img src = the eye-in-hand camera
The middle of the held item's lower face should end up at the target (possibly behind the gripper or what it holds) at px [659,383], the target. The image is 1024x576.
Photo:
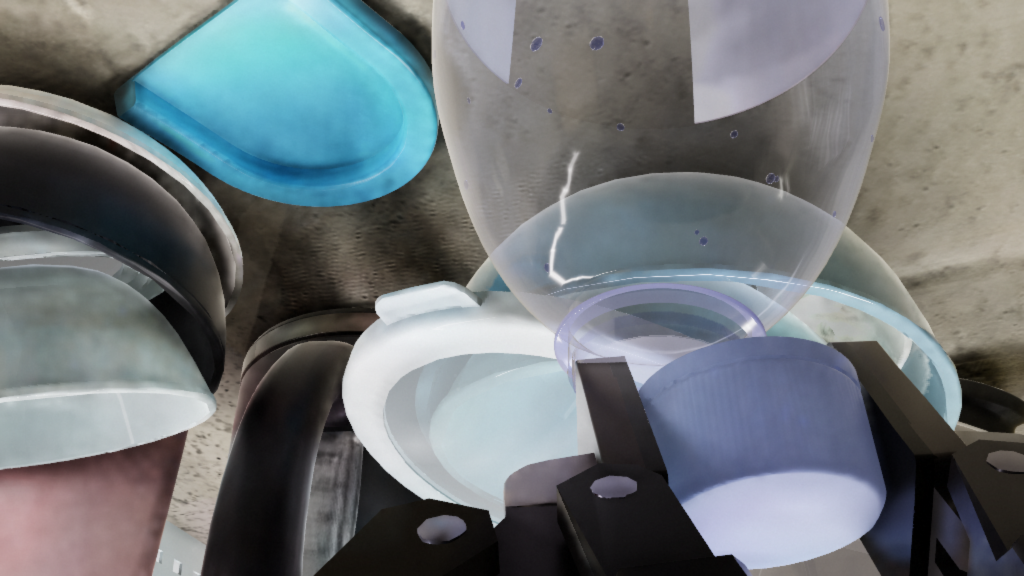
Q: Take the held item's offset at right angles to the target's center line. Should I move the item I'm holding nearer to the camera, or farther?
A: I should move it farther.

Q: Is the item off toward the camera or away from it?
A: toward

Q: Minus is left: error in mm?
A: 11.4 mm

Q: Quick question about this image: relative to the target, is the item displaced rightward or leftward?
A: It's displaced rightward.

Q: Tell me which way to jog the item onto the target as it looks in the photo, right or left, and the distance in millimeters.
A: Left, 11.4 millimeters

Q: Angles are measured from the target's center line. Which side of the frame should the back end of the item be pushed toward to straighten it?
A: Left
